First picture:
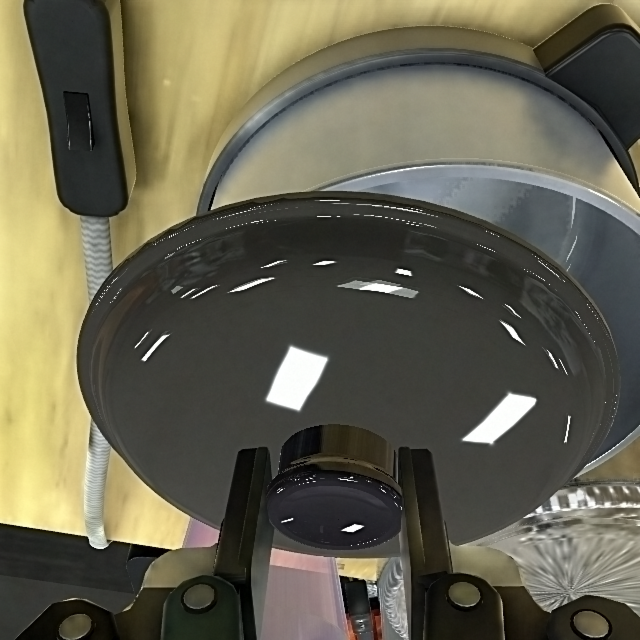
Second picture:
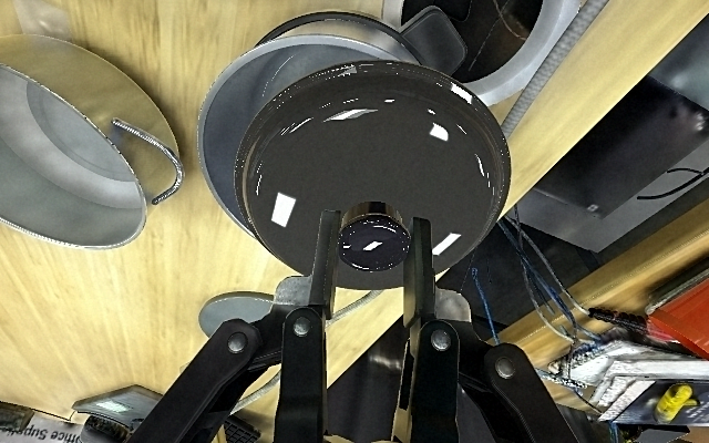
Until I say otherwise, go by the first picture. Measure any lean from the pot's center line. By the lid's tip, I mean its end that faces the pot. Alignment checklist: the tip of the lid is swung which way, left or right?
right

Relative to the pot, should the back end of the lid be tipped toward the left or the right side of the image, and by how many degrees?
Toward the right side, 4 degrees

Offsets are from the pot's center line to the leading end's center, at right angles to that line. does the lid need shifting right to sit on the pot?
yes

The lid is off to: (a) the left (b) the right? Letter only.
a

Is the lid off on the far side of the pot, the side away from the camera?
No

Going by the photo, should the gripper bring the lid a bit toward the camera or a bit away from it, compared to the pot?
A bit away from the camera, 4.4 mm.

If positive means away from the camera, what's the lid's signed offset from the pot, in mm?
-4.4 mm
